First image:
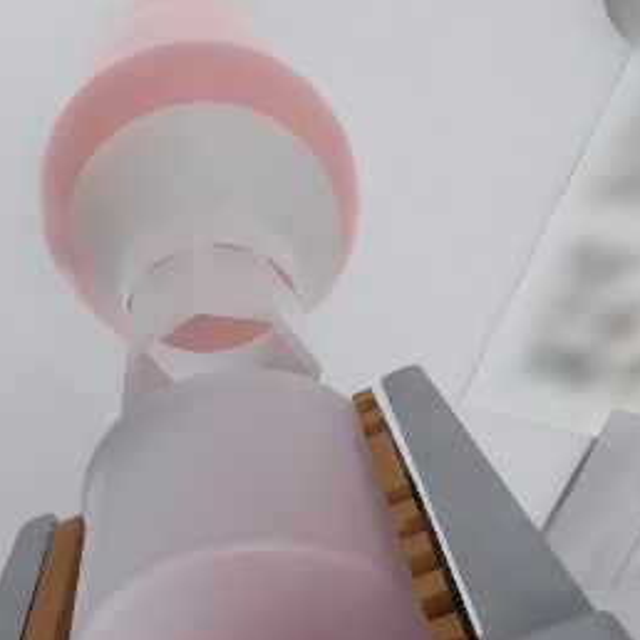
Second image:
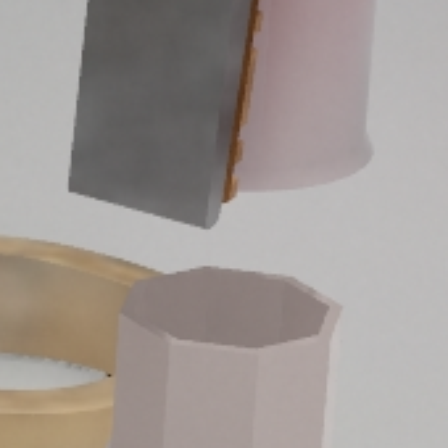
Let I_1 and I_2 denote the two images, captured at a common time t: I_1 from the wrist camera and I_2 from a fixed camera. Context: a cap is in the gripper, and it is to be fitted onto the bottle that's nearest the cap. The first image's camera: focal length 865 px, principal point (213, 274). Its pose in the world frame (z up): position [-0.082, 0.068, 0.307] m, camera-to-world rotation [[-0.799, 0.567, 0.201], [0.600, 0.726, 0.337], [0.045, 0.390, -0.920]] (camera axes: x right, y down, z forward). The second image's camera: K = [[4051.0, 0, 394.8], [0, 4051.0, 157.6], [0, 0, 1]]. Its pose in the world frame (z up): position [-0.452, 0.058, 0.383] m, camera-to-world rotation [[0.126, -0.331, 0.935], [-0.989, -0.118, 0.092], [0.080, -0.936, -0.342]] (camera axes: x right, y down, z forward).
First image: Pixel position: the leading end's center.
(241, 507)
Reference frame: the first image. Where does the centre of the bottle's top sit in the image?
(221, 393)
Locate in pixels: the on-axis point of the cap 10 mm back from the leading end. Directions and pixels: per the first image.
(249, 580)
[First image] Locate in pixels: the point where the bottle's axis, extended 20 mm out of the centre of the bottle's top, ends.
(231, 499)
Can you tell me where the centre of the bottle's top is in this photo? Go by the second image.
(231, 309)
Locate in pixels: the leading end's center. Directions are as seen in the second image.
(224, 139)
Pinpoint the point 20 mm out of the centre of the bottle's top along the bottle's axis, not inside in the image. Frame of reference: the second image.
(243, 133)
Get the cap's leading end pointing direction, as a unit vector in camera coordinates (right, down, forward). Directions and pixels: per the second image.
[-0.08, 0.94, 0.33]
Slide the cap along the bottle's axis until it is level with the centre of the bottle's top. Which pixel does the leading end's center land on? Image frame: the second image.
(212, 306)
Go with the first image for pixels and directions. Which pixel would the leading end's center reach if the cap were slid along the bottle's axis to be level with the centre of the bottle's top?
(229, 405)
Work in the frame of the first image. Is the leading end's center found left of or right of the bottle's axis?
Right
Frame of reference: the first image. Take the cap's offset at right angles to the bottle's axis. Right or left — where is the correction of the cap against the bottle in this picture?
Left
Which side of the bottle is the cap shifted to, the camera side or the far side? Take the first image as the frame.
The far side, 2 mm.
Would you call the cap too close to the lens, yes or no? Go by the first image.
No
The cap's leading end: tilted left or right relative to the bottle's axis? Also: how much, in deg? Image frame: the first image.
1 degree right
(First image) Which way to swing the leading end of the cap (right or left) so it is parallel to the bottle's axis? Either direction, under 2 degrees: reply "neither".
neither
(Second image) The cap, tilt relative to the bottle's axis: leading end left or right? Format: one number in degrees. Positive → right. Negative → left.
0
